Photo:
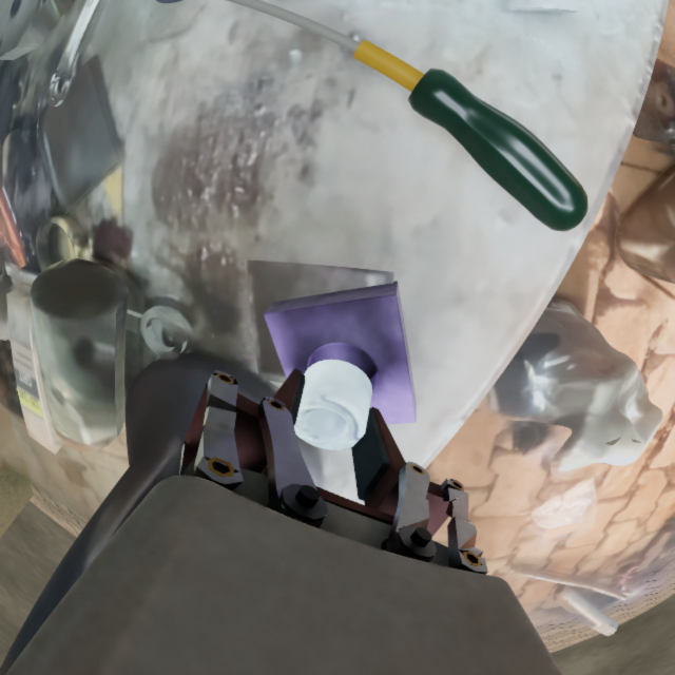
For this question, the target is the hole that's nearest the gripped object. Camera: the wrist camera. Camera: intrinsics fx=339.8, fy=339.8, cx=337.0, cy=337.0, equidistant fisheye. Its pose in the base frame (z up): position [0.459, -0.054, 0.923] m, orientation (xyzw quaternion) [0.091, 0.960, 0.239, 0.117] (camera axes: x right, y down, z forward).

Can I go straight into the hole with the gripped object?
No. Swing the gripped object's rear end 4° toward the camera, pivoting on its leading end. Then guide it straight in.

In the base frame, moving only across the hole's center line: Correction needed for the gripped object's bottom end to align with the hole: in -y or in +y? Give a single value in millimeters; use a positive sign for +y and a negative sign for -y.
-0.4

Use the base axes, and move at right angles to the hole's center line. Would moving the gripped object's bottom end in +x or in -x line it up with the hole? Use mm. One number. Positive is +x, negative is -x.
-0.5

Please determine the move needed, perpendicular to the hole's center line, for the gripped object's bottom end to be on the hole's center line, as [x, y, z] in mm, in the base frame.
[-0.5, -0.4, 0.0]

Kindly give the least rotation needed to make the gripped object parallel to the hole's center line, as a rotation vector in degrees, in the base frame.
[4, -2, 0]
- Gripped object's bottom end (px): (337, 387)
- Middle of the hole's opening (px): (341, 373)
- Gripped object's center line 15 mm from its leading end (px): (331, 407)
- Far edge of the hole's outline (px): (333, 399)
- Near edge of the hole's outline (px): (350, 344)
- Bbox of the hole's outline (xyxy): [307, 342, 377, 401]
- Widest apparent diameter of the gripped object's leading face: 71 px
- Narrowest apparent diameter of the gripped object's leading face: 51 px
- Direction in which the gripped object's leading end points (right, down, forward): [0.19, -0.54, 0.82]
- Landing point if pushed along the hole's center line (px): (341, 374)
